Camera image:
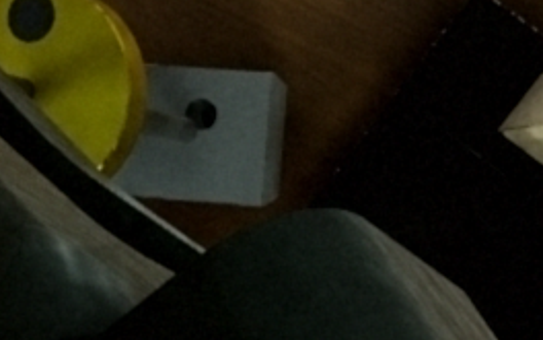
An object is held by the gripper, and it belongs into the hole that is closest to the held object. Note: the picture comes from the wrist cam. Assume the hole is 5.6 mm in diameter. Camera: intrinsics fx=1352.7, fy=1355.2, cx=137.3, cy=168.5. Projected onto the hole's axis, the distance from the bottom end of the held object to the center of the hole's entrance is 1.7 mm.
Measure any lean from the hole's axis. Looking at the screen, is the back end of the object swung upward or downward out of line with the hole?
upward

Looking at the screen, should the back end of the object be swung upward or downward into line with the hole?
downward

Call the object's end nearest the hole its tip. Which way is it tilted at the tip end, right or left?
right

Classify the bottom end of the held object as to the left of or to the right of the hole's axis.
left

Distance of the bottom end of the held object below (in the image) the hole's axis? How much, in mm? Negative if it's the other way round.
3
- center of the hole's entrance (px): [200, 114]
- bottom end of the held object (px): [192, 133]
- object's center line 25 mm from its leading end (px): [138, 119]
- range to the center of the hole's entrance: 23.7 cm
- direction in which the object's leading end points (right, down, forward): [0.38, 0.06, 0.92]
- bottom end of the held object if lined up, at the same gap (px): [199, 114]
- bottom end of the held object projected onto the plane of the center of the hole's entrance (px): [194, 133]
